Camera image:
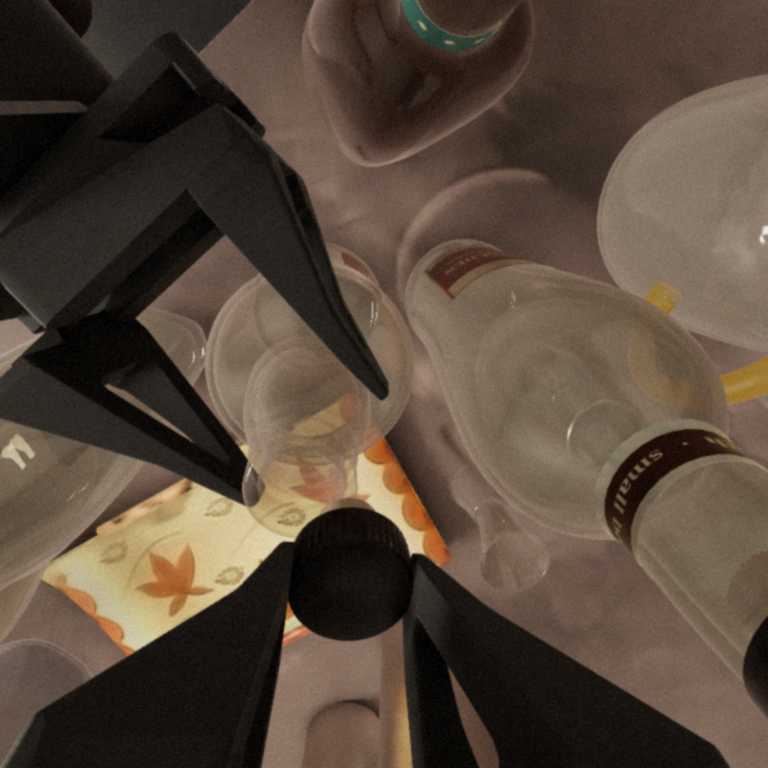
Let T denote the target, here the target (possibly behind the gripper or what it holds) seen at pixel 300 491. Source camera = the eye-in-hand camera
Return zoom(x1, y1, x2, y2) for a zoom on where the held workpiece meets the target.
zoom(240, 390, 520, 670)
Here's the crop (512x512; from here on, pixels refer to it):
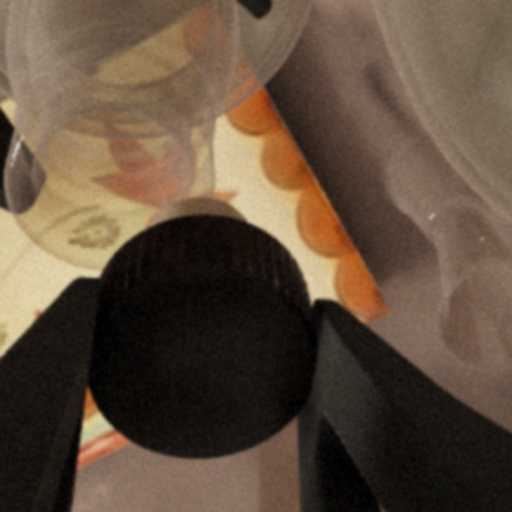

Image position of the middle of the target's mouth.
[110, 185]

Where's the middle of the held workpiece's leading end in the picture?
[199, 240]

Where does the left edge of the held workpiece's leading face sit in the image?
[145, 240]

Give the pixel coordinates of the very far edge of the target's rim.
[110, 253]

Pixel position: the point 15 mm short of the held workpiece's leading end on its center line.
[201, 305]

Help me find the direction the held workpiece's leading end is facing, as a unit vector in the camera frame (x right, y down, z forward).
[-0.08, -0.34, 0.94]

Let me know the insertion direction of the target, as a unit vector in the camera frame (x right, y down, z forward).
[-0.09, -0.35, 0.93]

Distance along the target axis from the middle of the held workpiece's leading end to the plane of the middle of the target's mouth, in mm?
3 mm

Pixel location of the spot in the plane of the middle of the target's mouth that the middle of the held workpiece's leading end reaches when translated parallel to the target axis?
[198, 227]

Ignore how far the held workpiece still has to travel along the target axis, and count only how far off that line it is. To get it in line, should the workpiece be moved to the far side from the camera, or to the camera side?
To the camera side, 7 mm.

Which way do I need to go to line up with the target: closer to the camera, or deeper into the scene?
Closer to the camera.

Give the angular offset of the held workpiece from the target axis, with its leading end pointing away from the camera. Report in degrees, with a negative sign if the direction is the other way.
0

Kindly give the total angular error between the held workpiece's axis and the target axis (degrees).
1°
